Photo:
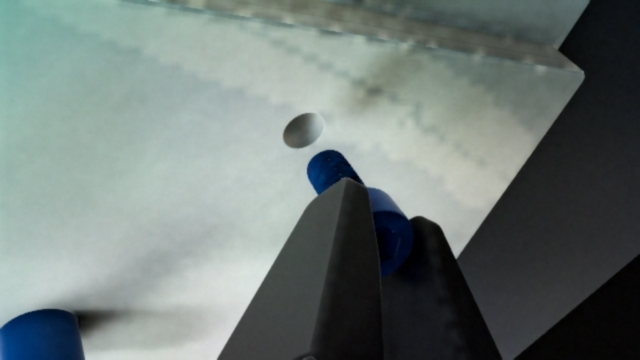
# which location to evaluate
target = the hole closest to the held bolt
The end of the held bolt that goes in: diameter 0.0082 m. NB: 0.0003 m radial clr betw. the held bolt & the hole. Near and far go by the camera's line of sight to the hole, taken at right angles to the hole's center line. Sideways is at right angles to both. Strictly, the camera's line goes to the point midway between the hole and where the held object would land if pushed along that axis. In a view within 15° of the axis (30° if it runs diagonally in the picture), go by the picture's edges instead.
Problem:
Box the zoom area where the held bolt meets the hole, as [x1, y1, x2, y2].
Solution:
[230, 80, 380, 230]
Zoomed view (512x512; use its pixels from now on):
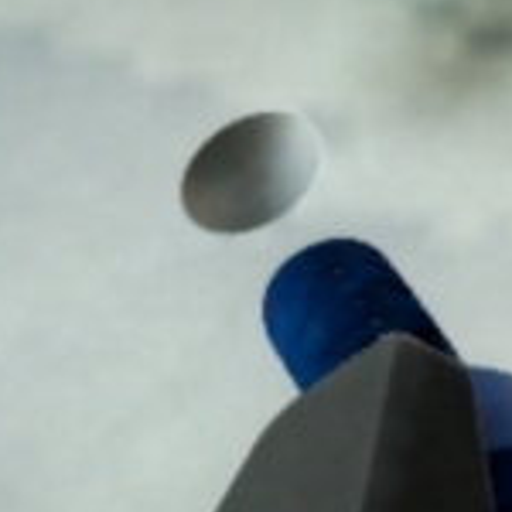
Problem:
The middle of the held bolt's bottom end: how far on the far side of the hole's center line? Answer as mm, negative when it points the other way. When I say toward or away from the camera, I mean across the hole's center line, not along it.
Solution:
0.3
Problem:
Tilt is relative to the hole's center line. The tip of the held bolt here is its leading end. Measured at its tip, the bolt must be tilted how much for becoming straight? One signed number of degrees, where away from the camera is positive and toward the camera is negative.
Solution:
-20°
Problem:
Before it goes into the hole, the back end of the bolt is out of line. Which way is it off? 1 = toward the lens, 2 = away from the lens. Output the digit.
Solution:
1
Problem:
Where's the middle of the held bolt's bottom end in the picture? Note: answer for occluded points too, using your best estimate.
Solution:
(327, 298)
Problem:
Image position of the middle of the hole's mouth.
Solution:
(253, 175)
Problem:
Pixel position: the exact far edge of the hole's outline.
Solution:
(281, 217)
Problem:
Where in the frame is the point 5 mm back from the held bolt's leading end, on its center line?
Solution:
(352, 337)
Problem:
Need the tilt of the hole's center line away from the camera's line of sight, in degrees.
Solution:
46°
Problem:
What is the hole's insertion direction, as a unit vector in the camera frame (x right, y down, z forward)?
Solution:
[-0.41, -0.66, 0.63]
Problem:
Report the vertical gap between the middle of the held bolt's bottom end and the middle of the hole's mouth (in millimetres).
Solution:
11.0 mm
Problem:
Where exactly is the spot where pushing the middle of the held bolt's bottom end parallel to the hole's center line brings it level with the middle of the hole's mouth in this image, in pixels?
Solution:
(251, 180)
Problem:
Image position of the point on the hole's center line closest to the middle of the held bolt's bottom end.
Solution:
(329, 293)
